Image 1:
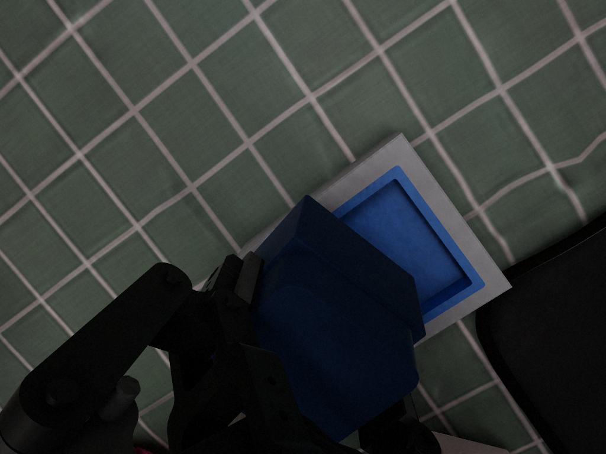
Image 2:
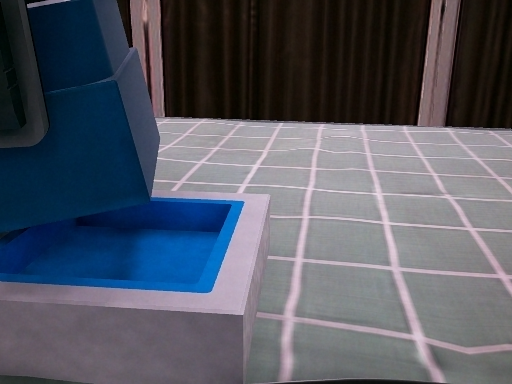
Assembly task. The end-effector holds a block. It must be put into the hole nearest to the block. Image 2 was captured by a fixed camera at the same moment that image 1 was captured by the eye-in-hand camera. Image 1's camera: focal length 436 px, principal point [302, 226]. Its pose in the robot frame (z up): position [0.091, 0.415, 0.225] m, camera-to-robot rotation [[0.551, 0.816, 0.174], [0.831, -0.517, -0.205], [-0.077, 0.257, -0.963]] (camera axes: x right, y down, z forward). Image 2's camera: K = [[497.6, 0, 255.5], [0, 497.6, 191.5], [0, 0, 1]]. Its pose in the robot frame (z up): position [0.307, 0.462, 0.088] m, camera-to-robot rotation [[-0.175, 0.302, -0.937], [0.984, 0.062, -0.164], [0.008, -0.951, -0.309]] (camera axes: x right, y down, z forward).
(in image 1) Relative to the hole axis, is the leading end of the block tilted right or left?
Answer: right

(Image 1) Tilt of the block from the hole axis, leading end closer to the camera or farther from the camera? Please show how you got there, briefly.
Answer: Leading end at [317, 281]
50 mm back along its center line: [306, 359]
If it were straight, that would be at [310, 334]
The difference has a component of 26.0 px farther from the camera
At about 2.5 px/mm, that's 26.0 / 2.5 = 10.4 mm
Its back end leans asin(10.4 / 50) = 12° that way, so its leading end points closer to the camera
=> closer

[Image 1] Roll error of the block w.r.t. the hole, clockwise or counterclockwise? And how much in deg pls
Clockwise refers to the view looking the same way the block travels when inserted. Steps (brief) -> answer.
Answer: Across its leading end, its midline runs from [262, 242] to [367, 318]
Matched to the hole, that would run from [273, 233] to [357, 326]
So it's rolled about 12° counterclockwise
=> counterclockwise, 12 degrees
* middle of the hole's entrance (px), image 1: [378, 270]
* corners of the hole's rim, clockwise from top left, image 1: [285, 256], [395, 177], [473, 283], [363, 352]
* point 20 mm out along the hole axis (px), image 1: [382, 286]
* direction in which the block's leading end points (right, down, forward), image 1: [0.11, -0.46, 0.88]
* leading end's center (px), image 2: [69, 182]
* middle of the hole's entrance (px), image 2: [122, 232]
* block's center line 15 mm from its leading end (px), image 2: [55, 143]
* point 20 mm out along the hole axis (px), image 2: [117, 174]
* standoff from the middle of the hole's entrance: 11.3 mm
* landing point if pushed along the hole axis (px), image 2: [73, 212]
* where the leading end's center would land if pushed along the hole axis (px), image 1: [318, 273]

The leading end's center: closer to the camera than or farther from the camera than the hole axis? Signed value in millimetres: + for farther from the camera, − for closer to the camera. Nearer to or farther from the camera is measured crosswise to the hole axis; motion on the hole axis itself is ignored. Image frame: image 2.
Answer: 25.0

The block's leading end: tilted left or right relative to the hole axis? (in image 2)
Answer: right

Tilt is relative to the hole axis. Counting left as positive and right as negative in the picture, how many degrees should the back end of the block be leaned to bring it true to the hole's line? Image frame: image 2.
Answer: -12°
